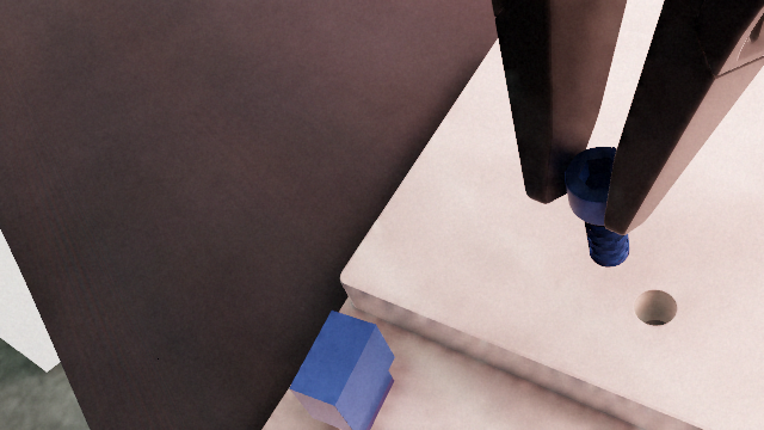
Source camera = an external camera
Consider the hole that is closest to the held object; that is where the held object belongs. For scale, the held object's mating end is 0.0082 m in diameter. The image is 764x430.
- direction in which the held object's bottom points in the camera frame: [0.27, 0.54, 0.79]
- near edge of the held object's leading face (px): [610, 268]
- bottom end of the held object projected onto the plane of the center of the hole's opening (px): [613, 301]
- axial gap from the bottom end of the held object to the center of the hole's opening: 20.7 mm
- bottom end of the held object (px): [609, 251]

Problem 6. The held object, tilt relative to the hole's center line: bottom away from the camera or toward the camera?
away

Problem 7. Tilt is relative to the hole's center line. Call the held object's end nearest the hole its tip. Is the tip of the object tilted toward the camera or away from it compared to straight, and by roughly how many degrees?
Away from the camera, 2.9°
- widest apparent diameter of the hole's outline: 42 px
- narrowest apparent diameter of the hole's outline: 35 px
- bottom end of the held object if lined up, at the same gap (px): [654, 256]
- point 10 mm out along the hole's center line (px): [654, 284]
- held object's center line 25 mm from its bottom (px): [602, 182]
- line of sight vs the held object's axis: 30.6°

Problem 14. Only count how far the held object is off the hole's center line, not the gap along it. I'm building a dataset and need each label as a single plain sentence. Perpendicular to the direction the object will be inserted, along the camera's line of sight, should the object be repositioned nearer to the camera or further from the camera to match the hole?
It should be repositioned nearer to the camera.
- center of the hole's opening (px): [655, 307]
